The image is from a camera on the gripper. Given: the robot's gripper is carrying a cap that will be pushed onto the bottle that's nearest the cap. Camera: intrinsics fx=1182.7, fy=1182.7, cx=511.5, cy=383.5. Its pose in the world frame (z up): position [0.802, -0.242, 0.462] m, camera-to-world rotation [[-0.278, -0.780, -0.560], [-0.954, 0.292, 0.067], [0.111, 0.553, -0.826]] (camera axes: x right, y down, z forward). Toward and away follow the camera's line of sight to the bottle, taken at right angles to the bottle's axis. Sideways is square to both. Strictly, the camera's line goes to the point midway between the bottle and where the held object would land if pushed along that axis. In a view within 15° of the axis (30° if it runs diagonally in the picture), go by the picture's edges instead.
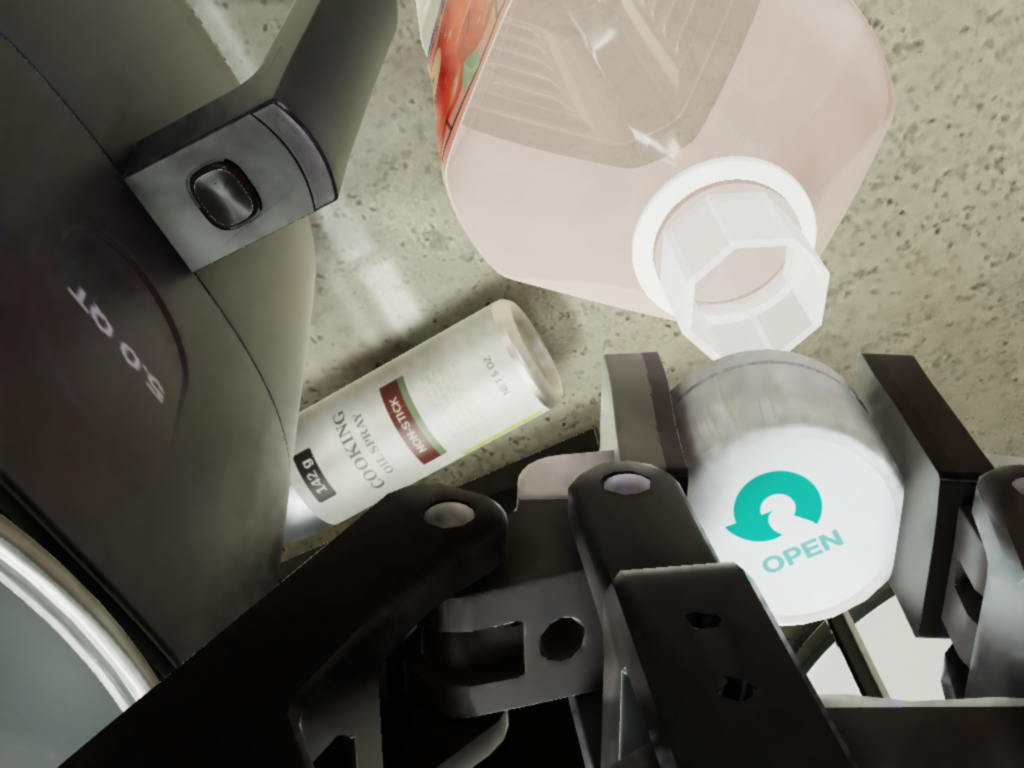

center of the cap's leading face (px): (757, 452)
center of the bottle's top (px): (755, 304)
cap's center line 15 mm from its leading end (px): (776, 507)
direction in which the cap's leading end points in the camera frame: [0.03, -0.42, 0.91]
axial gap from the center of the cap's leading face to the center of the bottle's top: 34.1 mm
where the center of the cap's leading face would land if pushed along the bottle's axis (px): (698, 326)
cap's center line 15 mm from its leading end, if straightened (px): (790, 522)
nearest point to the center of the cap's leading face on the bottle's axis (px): (824, 427)

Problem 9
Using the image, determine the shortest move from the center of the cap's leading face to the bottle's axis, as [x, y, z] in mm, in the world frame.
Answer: [0.9, -9.7, 0.0]

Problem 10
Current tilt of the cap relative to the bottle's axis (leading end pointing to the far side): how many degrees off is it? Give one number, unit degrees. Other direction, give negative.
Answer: 12

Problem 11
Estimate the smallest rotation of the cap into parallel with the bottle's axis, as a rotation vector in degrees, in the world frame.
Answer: [5, -11, 0]

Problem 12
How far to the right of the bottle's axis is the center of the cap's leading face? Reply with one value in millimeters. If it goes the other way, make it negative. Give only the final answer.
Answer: -9.7

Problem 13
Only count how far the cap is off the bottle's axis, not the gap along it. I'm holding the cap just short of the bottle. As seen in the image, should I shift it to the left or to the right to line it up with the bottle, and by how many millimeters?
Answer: To the right, 9.7 mm

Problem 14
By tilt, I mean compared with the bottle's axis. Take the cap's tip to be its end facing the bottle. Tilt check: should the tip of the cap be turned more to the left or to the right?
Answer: left

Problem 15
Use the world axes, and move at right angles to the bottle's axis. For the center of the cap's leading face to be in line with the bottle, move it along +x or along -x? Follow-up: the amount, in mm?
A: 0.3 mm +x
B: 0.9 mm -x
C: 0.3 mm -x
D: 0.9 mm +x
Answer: D

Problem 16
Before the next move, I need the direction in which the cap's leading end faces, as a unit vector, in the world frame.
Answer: [-0.19, -0.09, -0.98]
